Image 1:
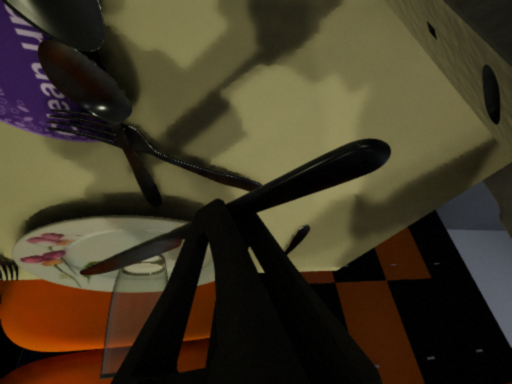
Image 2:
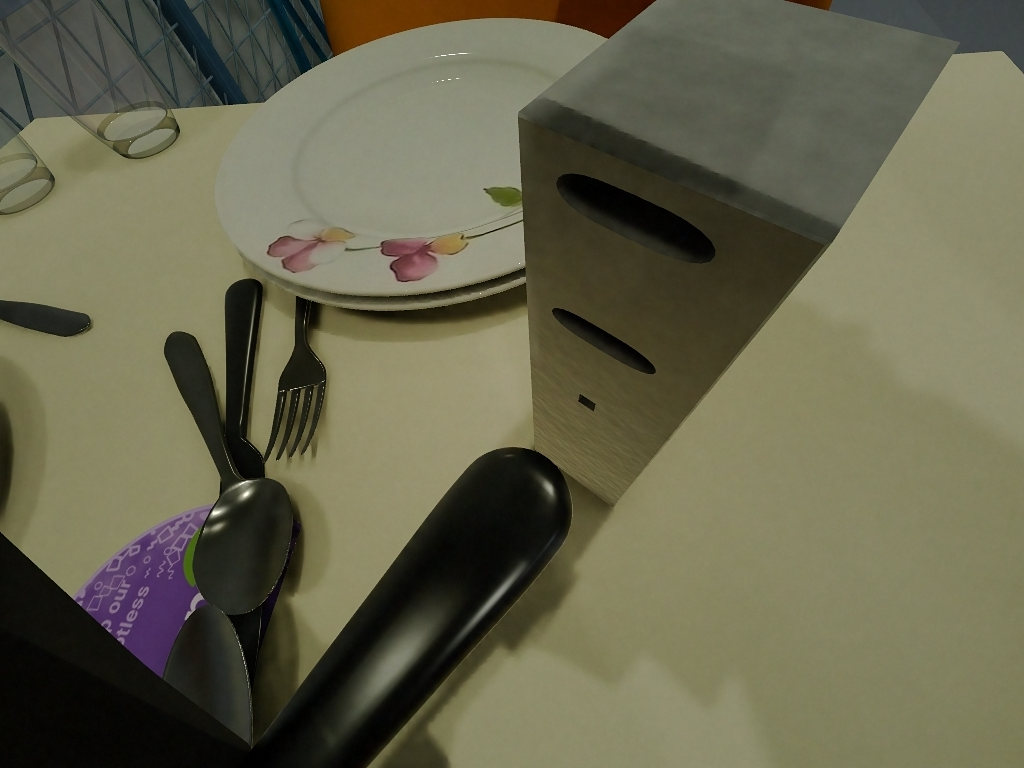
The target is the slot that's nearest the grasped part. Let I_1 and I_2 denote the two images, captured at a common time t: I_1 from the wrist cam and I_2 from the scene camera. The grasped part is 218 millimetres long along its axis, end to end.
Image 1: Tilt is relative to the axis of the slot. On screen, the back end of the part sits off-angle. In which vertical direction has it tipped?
Up
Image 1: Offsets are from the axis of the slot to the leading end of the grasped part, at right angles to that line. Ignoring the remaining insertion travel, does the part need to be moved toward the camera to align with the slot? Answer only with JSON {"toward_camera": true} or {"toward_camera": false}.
{"toward_camera": true}
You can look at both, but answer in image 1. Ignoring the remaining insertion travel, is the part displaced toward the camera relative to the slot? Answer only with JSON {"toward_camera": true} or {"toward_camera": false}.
{"toward_camera": false}
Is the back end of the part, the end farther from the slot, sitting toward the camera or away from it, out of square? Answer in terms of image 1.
Away from it
